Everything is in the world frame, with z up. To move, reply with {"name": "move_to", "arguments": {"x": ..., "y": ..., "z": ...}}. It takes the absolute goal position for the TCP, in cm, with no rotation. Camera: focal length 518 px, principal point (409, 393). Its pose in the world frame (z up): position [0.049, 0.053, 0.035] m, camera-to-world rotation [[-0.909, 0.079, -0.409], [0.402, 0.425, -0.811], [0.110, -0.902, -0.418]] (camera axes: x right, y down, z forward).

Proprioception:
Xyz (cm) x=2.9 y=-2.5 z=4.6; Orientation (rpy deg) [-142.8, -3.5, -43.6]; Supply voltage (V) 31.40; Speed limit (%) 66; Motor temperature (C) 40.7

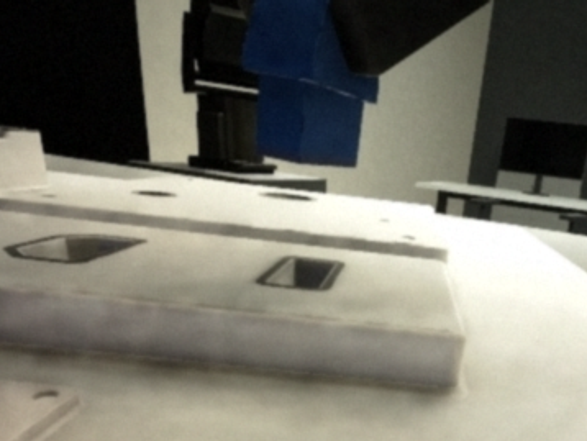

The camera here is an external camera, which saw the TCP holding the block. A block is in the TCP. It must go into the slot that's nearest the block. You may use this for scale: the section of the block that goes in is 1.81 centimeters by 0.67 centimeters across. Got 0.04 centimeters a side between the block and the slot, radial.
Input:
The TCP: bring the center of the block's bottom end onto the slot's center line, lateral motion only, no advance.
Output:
{"name": "move_to", "arguments": {"x": 2.9, "y": -2.8, "z": 4.6}}
